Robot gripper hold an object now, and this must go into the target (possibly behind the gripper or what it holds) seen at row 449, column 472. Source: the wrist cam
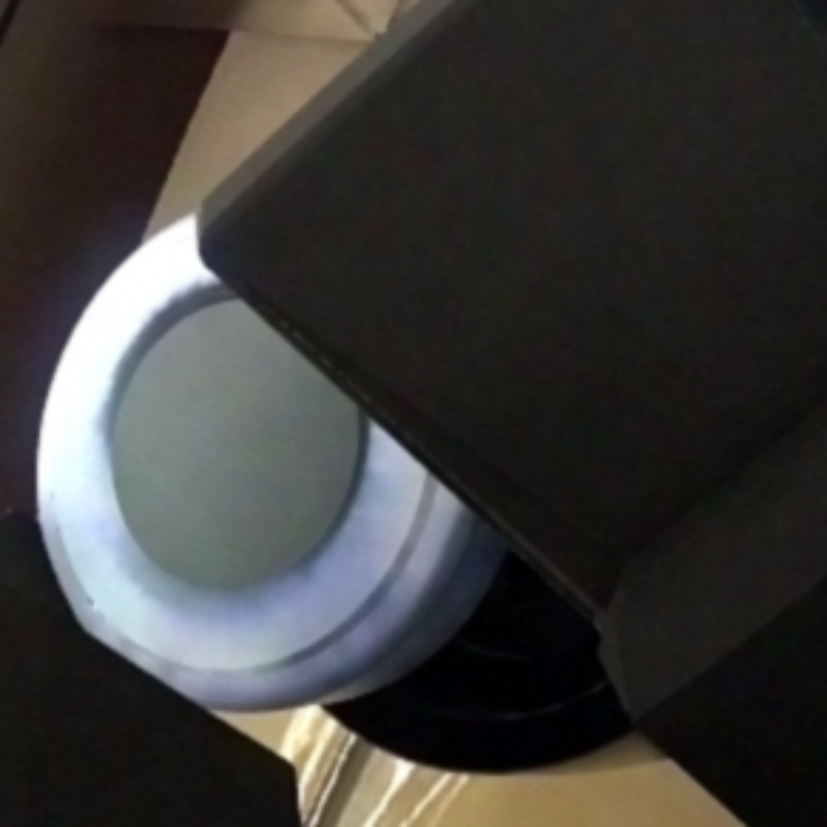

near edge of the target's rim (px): (725, 517)
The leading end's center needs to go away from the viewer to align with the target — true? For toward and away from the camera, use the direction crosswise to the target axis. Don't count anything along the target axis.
no
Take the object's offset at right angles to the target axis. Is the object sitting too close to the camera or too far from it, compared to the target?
Too far
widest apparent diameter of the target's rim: 532 px
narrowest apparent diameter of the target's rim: 456 px
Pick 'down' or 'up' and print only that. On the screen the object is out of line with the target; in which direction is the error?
down
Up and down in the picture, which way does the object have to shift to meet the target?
Up
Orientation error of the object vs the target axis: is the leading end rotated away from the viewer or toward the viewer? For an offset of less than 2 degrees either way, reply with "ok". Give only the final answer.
away
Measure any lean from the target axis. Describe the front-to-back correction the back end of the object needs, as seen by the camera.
Leaning away from the camera
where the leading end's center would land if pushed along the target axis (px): (319, 467)
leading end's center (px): (290, 459)
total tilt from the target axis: 10 degrees
